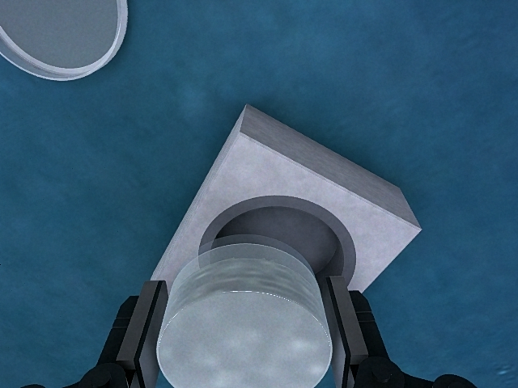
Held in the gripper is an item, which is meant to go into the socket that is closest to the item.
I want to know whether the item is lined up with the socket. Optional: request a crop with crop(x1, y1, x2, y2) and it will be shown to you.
crop(100, 88, 400, 388)
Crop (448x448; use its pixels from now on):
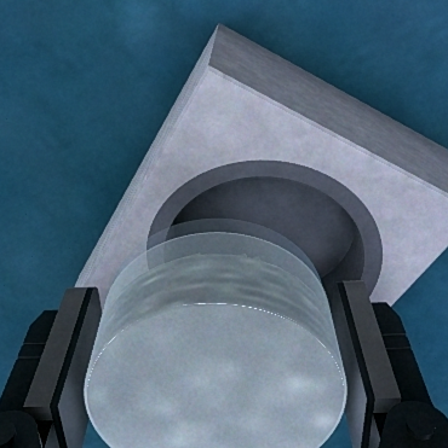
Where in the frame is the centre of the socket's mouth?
(263, 261)
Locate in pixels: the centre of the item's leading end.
(217, 307)
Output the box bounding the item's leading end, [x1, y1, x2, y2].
[110, 218, 323, 383]
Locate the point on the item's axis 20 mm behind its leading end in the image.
(216, 366)
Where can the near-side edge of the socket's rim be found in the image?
(270, 176)
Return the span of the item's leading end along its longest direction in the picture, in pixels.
213
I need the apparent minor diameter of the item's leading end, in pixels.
164
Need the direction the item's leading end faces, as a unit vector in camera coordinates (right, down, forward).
[-0.02, -0.46, 0.89]
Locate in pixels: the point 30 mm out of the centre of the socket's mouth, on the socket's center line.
(262, 340)
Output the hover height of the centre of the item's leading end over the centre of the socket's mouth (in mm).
18.8
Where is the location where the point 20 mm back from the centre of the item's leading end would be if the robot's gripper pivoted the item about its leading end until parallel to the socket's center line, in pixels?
(210, 368)
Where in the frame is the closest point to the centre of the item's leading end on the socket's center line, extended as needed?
(262, 308)
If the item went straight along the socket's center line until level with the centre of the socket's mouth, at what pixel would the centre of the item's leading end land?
(222, 261)
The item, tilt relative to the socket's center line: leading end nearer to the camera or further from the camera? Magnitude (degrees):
2° further
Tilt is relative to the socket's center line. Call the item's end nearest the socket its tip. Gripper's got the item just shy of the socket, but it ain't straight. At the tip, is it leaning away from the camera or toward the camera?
Away
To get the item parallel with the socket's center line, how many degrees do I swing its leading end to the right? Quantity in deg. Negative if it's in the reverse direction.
4
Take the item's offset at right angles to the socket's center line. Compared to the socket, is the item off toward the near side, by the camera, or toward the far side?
Toward the far side, 0.9 mm.
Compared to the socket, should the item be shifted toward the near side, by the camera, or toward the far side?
Toward the near side, 0.9 mm.
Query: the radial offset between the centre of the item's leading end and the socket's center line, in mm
11.8
